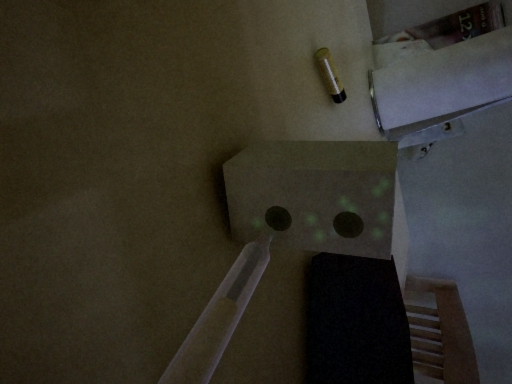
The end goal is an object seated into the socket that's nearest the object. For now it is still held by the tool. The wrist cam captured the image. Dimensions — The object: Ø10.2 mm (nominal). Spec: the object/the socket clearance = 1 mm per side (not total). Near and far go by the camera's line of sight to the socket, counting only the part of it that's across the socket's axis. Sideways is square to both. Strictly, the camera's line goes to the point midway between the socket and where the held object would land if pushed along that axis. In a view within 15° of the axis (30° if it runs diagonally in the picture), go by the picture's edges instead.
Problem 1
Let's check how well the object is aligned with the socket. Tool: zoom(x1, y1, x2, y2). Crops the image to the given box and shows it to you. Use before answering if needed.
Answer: zoom(230, 170, 340, 280)
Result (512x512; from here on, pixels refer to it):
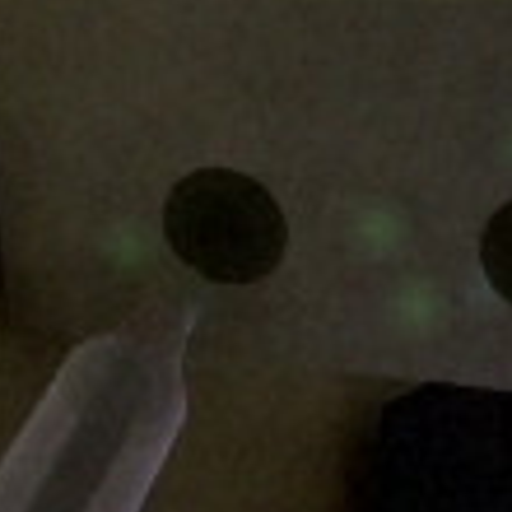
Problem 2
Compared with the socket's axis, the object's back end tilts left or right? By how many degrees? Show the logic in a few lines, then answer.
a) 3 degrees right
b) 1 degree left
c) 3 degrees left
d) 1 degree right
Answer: Leading end at (181, 289)
20 mm back along its center line: (107, 420)
If it were straight, that would be at (94, 415)
The difference has a component of 13.3 px right
At about 13.23 px/mm, that's 13.3 / 13.23 = 1.0 mm
Its back end leans asin(1.0 / 20) = 3° that way, so its leading end points left
Final answer: a
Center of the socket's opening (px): (223, 227)
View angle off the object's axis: 35 degrees
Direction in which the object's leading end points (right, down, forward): [0.31, -0.40, 0.86]
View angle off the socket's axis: 33 degrees
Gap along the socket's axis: 12.9 mm
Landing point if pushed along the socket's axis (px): (227, 223)
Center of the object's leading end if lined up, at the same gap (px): (178, 293)
